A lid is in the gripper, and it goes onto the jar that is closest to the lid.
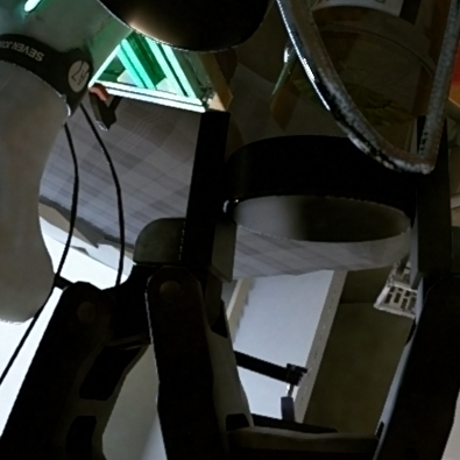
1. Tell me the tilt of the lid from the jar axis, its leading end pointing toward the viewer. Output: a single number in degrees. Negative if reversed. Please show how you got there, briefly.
Leading end at [322, 171]
10 mm back along its center line: [320, 212]
If it were straight, that would be at [310, 209]
The difference has a component of 0.9 px away from the viewer
At about 1.45 px/mm, that's 0.9 / 1.45 = 0.6 mm
Its rear end leans asin(0.6 / 10) = 3° that way, so its leading end points toward the viewer
Answer: +3
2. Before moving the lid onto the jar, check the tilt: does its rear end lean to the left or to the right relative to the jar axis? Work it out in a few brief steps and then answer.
Leading end at [322, 171]
10 mm back along its center line: [320, 212]
If it were straight, that would be at [310, 209]
The difference has a component of 10.6 px to the right
At about 4.34 px/mm, that's 10.6 / 4.34 = 2.4 mm
Its rear end leans asin(2.4 / 10) = 14° that way, so its leading end points to the left
Answer: right
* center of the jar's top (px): [359, 86]
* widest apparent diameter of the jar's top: 143 px
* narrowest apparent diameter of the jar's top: 78 px
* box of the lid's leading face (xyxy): [228, 134, 417, 199]
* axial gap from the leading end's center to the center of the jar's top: 26.1 mm
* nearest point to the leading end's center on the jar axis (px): [331, 174]
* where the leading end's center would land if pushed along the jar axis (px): [351, 84]
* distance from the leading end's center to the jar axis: 2.1 mm
